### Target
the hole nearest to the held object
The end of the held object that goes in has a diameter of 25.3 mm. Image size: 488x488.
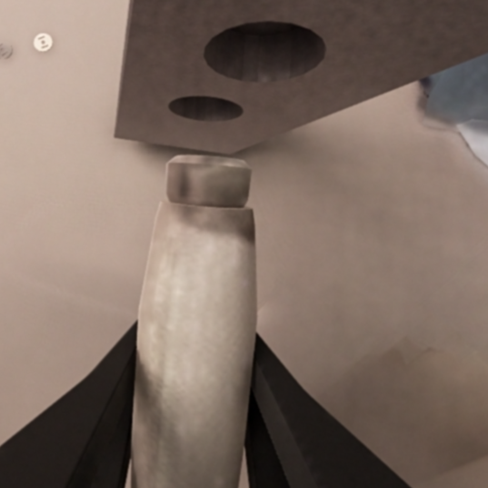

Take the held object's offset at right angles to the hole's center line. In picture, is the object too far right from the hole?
No
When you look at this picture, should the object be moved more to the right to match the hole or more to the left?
right
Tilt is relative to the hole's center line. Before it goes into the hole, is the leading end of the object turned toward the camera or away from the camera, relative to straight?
toward
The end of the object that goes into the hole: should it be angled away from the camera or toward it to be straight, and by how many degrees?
Away from the camera, 5°
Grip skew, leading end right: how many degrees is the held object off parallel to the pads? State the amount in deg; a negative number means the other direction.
1
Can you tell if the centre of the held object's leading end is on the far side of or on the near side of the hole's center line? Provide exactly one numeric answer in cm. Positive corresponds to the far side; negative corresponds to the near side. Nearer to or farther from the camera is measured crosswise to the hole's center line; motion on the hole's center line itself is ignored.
0.53
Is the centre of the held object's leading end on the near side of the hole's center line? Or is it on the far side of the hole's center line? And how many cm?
0.53 cm to the far side
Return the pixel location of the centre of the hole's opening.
(262, 57)
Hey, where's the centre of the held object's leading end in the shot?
(209, 159)
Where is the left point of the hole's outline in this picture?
(203, 56)
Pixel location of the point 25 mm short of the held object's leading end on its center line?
(202, 252)
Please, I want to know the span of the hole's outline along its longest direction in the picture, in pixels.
122
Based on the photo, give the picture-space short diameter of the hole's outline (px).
60
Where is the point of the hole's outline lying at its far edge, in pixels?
(256, 82)
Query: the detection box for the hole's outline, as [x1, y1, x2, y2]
[203, 21, 325, 82]
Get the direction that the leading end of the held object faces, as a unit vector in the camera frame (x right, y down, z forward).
[0.08, -1.00, -0.02]
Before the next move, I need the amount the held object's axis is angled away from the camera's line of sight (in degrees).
85
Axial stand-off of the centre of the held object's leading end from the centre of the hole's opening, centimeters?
2.55 cm
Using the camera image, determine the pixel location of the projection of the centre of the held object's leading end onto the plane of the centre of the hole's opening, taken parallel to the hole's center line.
(217, 66)
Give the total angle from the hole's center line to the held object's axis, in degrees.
5
